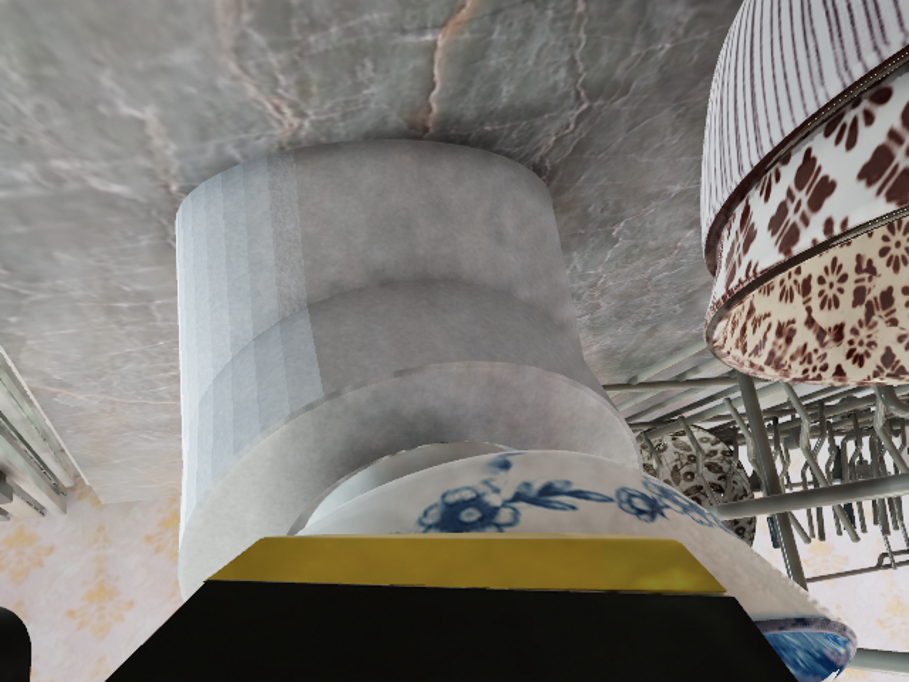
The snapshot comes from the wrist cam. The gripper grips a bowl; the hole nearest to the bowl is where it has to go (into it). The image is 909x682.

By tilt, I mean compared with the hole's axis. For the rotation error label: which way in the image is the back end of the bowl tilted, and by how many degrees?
Right, 2°
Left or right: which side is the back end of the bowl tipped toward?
Right
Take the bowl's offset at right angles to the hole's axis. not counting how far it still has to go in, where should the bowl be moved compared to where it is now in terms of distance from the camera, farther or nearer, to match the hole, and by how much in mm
farther, 21.2 mm
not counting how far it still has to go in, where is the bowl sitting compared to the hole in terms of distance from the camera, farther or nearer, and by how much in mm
nearer, 21.2 mm
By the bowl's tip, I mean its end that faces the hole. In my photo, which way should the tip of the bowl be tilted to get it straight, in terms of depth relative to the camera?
Away from the camera
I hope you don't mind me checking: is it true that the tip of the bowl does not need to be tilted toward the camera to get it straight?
Yes
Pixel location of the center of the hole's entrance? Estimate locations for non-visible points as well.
(428, 550)
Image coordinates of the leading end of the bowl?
(418, 515)
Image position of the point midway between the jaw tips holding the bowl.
(515, 554)
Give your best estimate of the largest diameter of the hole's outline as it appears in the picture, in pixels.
298
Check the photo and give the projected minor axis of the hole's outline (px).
183
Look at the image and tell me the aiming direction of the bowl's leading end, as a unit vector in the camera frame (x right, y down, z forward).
[-0.32, -0.68, 0.66]
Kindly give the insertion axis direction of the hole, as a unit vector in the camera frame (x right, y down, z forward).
[-0.26, -0.57, 0.78]
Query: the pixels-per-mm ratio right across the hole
4.3
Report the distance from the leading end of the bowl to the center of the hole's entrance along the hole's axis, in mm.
6.4
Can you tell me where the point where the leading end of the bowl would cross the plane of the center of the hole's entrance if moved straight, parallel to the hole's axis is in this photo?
(412, 492)
